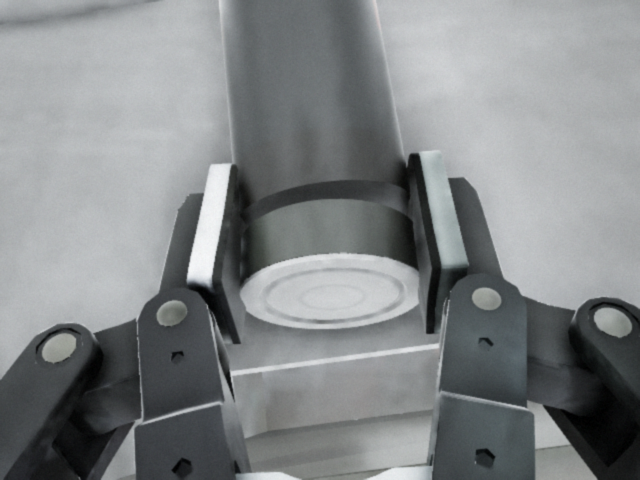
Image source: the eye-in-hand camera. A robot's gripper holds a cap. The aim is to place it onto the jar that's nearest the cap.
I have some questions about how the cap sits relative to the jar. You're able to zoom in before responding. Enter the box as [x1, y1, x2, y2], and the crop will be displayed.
[130, 50, 480, 400]
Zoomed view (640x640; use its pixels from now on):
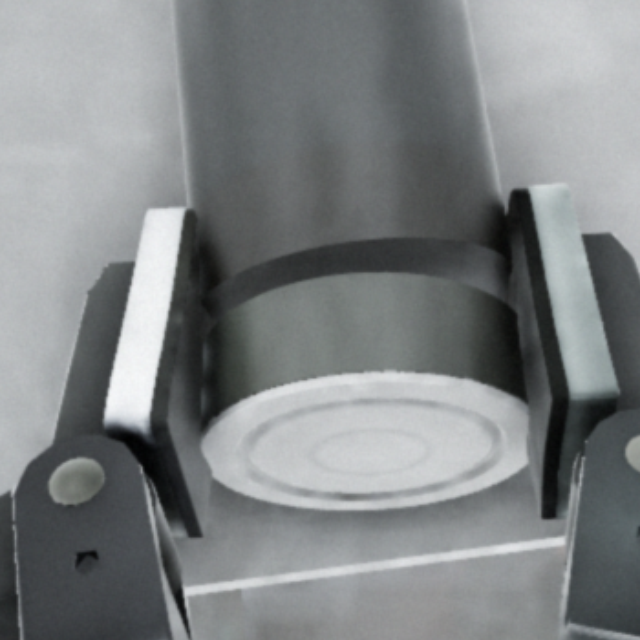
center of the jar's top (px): [357, 303]
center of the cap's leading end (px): [365, 358]
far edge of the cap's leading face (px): [372, 423]
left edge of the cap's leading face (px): [204, 370]
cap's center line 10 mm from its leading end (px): [369, 432]
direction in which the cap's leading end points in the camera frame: [-0.04, -0.88, 0.46]
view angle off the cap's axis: 63.0°
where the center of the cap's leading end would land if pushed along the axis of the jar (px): [358, 305]

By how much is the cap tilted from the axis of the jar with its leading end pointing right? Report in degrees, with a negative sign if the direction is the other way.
4.2

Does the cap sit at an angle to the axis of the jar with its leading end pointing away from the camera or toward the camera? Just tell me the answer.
away
